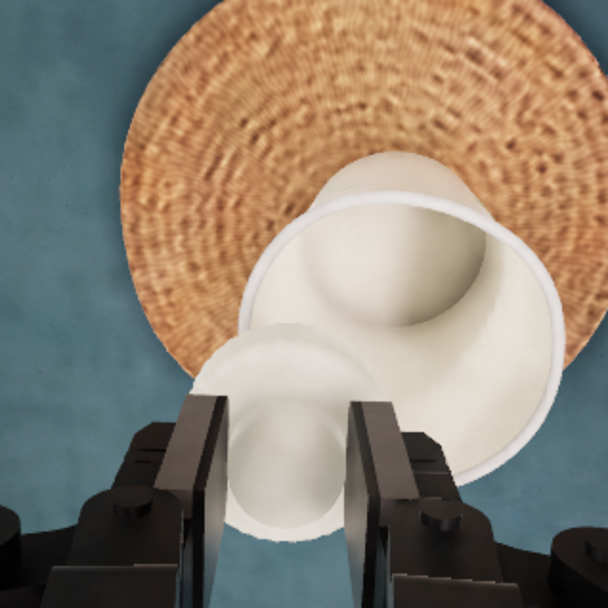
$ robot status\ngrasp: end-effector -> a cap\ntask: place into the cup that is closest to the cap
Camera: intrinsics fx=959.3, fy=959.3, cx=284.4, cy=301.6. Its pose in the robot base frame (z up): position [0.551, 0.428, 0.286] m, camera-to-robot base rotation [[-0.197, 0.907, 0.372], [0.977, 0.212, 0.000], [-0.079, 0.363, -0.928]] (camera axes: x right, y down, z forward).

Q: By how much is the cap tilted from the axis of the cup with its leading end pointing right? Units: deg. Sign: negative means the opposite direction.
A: -4

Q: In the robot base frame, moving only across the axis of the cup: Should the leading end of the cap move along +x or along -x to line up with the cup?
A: -x

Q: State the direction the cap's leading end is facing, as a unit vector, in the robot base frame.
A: [0.20, -0.03, -0.98]

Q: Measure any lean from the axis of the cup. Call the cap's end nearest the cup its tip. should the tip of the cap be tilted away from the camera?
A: no

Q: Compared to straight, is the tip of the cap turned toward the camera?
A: No

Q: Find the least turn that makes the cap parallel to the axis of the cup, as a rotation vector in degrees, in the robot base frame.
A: [2, 12, 0]

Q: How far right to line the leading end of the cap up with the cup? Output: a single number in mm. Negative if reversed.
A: +21.8

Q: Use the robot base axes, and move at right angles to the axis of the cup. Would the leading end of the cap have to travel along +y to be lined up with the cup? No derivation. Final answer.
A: Yes
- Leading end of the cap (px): (287,421)
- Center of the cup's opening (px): (397,352)
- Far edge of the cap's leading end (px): (286,517)
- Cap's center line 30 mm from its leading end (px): (286,478)
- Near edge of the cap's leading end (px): (289,321)
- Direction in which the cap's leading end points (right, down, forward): [0.01, -0.18, 0.98]
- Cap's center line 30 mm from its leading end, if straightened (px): (273,510)
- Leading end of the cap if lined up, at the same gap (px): (402,428)
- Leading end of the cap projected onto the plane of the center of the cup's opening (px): (299,347)
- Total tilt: 12°
